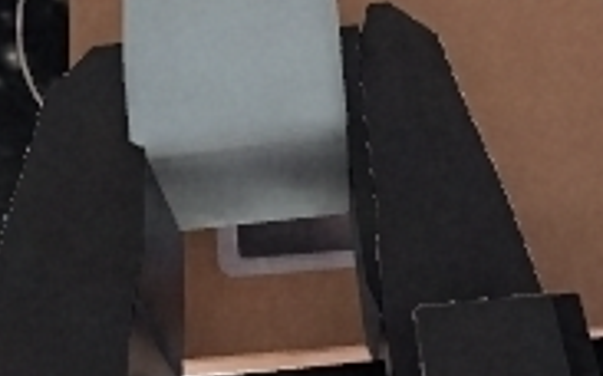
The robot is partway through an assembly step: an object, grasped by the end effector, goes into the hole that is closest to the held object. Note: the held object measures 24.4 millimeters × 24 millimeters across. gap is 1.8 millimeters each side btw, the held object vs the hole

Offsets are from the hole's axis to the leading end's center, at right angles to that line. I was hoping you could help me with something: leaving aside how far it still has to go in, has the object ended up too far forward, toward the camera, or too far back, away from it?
forward
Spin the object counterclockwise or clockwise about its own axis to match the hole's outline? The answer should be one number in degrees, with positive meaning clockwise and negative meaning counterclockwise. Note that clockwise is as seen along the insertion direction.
0.4
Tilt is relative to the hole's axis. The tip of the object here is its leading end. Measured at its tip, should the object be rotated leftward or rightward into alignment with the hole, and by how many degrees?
Leftward, 3.6°
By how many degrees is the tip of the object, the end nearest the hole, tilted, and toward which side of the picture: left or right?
3.6° to the right
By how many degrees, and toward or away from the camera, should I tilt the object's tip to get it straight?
7.9 degrees, away from the camera.
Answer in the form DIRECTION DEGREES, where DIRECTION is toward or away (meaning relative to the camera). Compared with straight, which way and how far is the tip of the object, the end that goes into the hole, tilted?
toward 7.9
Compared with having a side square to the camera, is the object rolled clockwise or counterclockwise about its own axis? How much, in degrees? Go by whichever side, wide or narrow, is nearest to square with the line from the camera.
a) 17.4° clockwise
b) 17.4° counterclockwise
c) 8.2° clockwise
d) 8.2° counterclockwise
c
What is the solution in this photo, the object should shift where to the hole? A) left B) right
B
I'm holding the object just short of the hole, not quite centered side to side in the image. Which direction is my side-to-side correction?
Rightward.
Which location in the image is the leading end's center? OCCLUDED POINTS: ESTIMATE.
x=252, y=139
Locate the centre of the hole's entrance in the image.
x=317, y=164
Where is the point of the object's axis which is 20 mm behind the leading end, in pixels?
x=234, y=63
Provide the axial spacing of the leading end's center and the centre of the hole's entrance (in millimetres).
27.2 mm
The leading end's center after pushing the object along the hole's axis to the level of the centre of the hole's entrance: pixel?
x=259, y=191
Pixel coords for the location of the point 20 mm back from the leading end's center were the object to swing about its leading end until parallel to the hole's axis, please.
x=245, y=85
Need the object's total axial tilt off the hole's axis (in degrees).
8.7°
